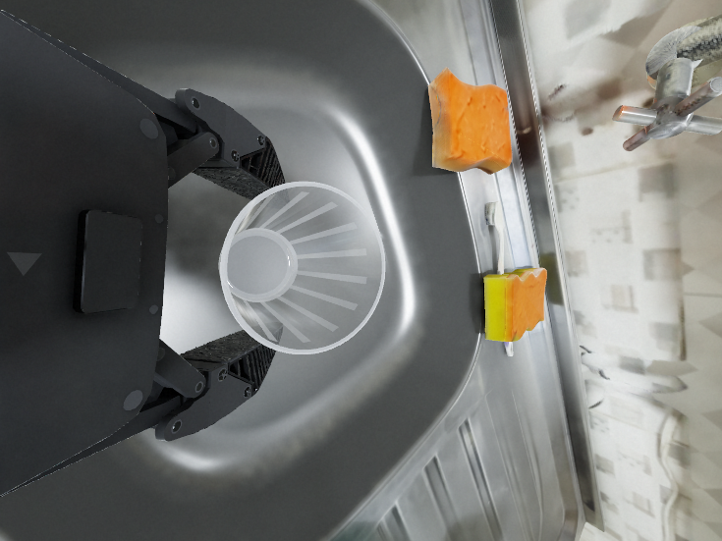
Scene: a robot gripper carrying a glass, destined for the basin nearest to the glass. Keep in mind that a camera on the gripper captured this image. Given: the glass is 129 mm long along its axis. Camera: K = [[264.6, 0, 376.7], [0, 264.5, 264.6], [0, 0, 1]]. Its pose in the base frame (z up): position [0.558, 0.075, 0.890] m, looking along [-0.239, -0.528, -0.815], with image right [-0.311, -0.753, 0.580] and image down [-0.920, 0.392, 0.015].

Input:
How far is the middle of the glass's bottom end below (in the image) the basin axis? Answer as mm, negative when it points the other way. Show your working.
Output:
Leading end at (258, 265), basin at (280, 264)
Gap along the axis ≈ 11.8 mm
Pushed straight in, it lands at (255, 264)
Its miss has a component of 0.6 px down in the image
Scale that way ≈ 1.03 px/mm
Offset = 0.6 / 1.03 = 0.6 mm
Answer: +0.6
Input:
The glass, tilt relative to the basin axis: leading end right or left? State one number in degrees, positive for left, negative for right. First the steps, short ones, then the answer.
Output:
Leading end at (258, 265)
50 mm back along its center line: (274, 265)
If it were straight, that would be at (272, 266)
The difference has a component of 2.2 px right
At about 1.37 px/mm, that's 2.2 / 1.37 = 1.6 mm
Its back end leans asin(1.6 / 50) = 2° that way, so its leading end points left
Answer: +2
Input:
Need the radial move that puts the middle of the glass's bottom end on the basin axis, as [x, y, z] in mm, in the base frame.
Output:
[-8.4, -21.9, 0.0]
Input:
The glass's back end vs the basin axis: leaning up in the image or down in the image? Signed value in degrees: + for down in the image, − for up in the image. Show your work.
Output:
Leading end at (258, 265)
50 mm back along its center line: (274, 265)
If it were straight, that would be at (272, 266)
The difference has a component of 0.2 px up in the image
At about 1.31 px/mm, that's 0.2 / 1.31 = 0.2 mm
Its back end leans asin(0.2 / 50) = 0° that way
Answer: 0
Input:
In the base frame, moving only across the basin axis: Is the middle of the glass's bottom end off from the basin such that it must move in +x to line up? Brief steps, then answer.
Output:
Move right ≈ 23.5 mm, along [-0.38, -0.92, 0.00]
Move down in the image ≈ -0.6 mm, along [-0.92, 0.38, 0.00]
x: 23.5 × -0.38 + -0.6 × -0.92 = -8.4 mm
Answer: No
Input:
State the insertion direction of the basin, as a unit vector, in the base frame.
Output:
[0.00, 0.00, -1.00]
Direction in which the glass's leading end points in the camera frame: [-0.61, -0.01, 0.80]
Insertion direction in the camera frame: [-0.58, -0.02, 0.81]
